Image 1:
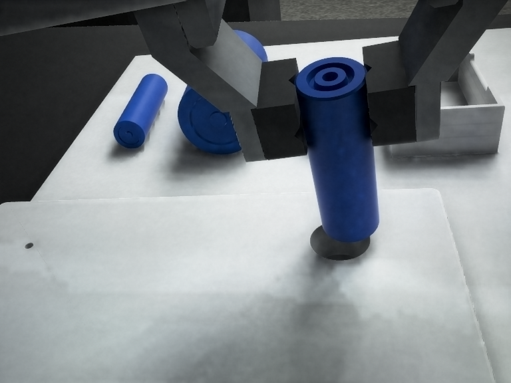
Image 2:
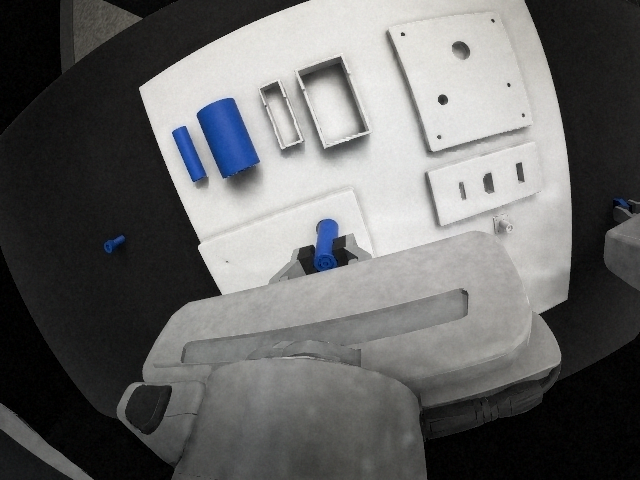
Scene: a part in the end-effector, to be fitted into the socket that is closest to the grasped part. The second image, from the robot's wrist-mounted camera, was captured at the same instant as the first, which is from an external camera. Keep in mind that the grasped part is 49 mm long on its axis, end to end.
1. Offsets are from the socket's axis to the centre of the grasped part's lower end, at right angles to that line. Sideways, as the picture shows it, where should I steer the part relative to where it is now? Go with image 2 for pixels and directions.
Further left
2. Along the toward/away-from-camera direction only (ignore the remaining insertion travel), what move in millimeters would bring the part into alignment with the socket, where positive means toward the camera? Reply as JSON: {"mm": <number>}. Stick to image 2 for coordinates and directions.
{"mm": -3.4}
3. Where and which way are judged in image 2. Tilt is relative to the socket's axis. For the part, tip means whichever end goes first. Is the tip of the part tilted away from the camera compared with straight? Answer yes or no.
no
